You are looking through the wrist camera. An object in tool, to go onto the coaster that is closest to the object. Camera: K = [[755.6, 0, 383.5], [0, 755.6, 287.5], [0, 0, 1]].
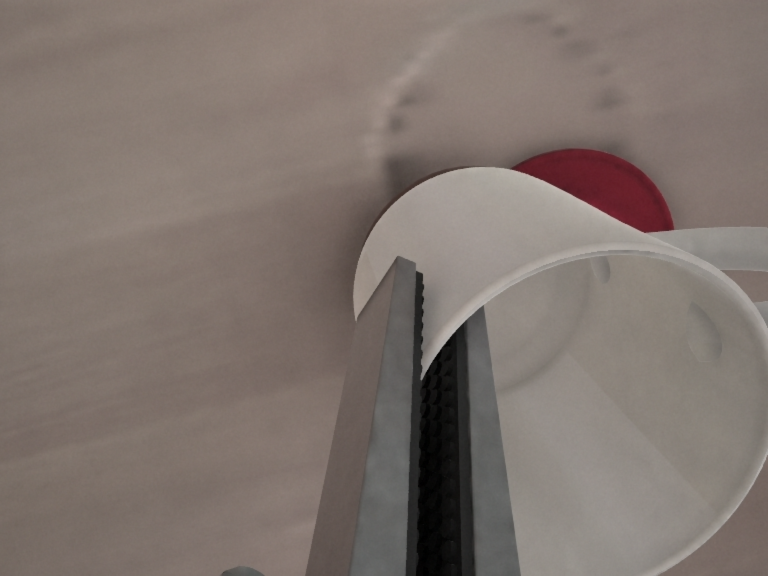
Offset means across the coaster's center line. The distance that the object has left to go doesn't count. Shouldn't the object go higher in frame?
No
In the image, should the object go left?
No
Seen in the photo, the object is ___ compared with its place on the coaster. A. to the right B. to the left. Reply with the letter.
B
